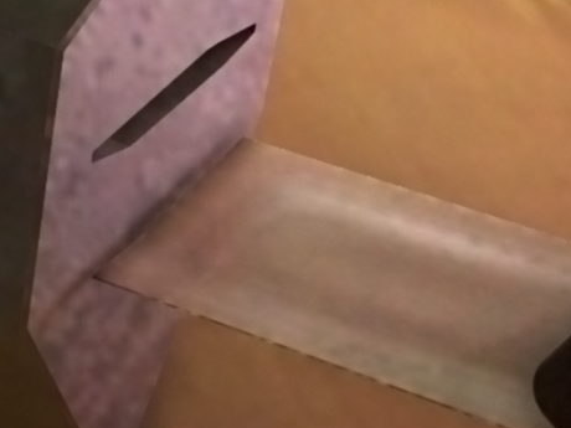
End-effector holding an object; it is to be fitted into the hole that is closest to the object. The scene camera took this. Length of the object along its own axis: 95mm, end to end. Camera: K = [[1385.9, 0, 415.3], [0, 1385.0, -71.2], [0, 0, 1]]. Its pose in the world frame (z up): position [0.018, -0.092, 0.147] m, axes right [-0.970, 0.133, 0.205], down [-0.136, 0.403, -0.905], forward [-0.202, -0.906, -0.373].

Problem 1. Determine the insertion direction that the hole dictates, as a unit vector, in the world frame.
[0.89, -0.46, 0.00]
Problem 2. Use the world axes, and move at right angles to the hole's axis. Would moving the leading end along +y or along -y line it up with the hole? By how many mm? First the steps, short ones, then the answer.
Move down in the image ≈ -13.1 mm, along [0.26, 0.50, -0.82]
Move farther from the camera ≈ -9.8 mm, along [-0.38, -0.73, -0.57]
y: -13.1 × 0.5 + -9.8 × -0.73 = 0.6 mm
Answer: +y, 0.6 mm
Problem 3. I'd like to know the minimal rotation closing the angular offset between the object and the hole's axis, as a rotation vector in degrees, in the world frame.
[-2, -4, 2]
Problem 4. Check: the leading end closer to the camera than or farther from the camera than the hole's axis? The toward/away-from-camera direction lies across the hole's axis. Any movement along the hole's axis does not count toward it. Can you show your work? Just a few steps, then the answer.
Leading end at x=174, y=202, hole at x=182, y=86
Gap along the axis ≈ 1.2 mm
Pushed straight in, it lands at x=165, y=199
Its miss has a component of 28.2 px farther from the camera
Scale that way ≈ 2.88 px/mm
Offset = 28.2 / 2.88 = 9.8 mm
Answer: Farther
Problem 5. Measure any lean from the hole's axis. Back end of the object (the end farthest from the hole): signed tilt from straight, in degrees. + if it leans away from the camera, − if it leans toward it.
-4°
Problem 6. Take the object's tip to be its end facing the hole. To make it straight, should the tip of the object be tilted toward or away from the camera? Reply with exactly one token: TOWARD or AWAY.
TOWARD
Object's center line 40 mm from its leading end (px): x=480, y=307
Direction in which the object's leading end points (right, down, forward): [-0.92, -0.24, 0.30]
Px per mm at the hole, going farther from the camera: 3.0
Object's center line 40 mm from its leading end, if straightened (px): x=477, y=325
